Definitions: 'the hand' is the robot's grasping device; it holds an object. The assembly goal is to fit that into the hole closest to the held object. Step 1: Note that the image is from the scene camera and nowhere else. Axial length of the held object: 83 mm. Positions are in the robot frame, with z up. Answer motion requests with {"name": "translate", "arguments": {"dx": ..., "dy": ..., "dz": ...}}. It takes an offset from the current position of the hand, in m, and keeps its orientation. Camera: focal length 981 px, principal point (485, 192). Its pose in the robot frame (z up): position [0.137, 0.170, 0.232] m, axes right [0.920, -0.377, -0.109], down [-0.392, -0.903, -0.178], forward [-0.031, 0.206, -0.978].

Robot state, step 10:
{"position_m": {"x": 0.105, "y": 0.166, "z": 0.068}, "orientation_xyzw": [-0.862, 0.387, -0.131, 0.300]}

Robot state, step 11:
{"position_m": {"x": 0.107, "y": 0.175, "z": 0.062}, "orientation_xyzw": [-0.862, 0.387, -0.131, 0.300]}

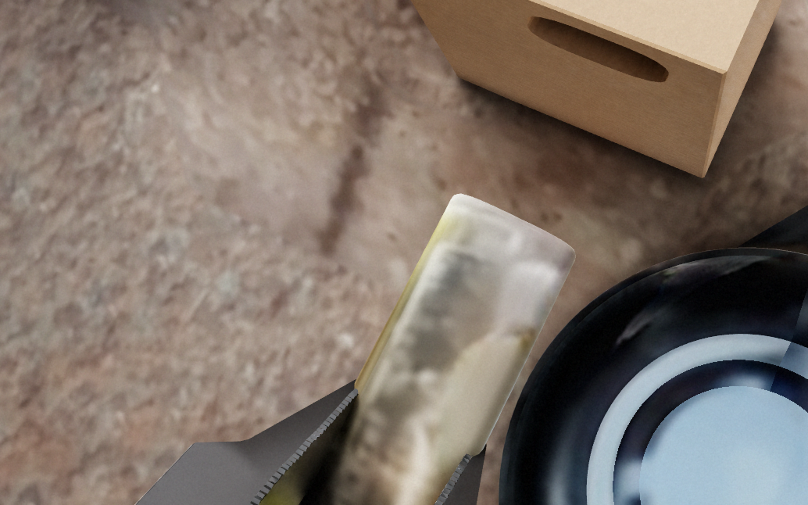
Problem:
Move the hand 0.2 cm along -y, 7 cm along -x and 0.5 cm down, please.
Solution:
{"name": "translate", "arguments": {"dx": -0.070, "dy": -0.002, "dz": -0.005}}
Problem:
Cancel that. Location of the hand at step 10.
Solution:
{"x": 0.105, "y": 0.166, "z": 0.068}
